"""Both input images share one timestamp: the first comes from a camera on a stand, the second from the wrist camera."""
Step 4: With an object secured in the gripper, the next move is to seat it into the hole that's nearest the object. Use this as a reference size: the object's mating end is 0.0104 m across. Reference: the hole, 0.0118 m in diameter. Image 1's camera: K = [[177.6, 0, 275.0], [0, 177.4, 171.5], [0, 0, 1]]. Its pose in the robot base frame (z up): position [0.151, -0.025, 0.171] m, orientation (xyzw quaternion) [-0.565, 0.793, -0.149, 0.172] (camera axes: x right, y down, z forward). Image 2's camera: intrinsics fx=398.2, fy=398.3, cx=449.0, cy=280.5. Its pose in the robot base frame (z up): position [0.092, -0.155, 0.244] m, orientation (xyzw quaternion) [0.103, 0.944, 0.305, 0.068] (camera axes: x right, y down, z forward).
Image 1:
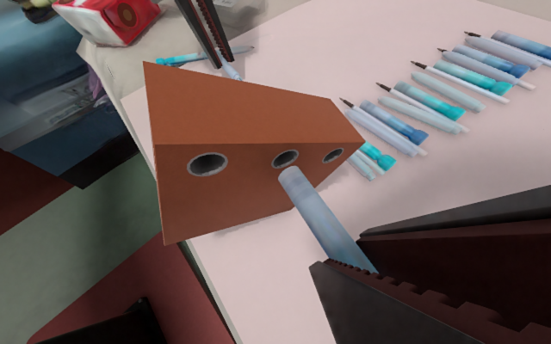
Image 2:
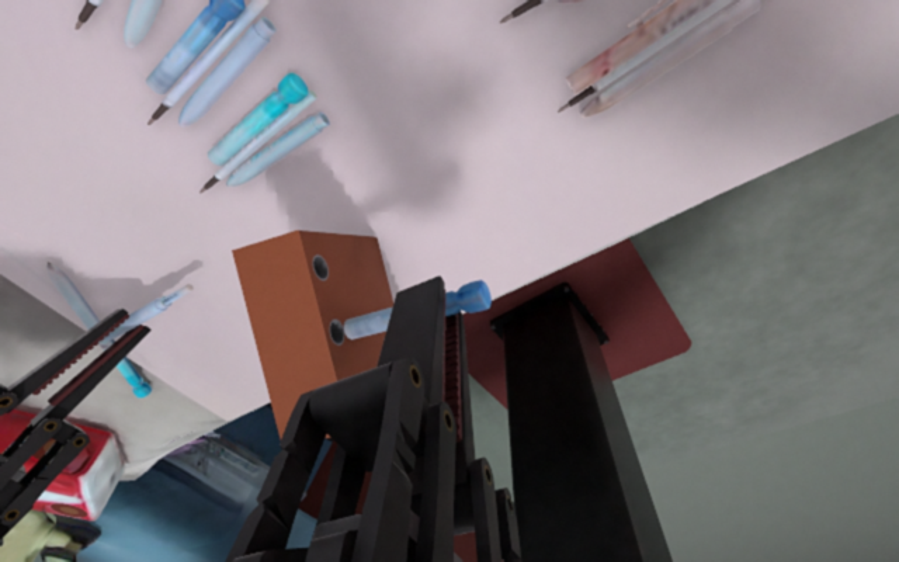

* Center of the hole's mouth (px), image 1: (285, 159)
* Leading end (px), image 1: (288, 174)
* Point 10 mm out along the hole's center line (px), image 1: (294, 177)
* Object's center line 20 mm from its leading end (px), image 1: (314, 211)
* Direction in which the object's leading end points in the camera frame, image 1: [-0.48, -0.72, 0.50]
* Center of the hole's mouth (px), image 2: (337, 332)
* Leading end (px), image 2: (350, 329)
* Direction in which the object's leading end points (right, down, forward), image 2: [-0.89, 0.25, 0.37]
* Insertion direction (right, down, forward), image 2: [-0.94, 0.23, 0.25]
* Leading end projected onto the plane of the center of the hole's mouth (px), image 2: (339, 331)
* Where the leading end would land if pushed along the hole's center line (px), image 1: (282, 162)
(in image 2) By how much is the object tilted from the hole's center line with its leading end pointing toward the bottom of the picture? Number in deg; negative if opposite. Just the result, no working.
1
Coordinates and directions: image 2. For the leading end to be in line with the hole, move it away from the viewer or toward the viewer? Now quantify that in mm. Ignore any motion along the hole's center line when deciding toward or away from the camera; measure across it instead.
Toward, 2.4 mm
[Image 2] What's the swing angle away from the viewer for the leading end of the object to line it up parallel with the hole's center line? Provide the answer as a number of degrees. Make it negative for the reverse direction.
-8
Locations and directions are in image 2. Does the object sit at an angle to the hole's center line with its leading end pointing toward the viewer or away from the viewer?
Away
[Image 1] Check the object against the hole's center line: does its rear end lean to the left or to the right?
Right
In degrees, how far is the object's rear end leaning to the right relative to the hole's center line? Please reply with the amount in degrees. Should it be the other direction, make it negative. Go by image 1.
7
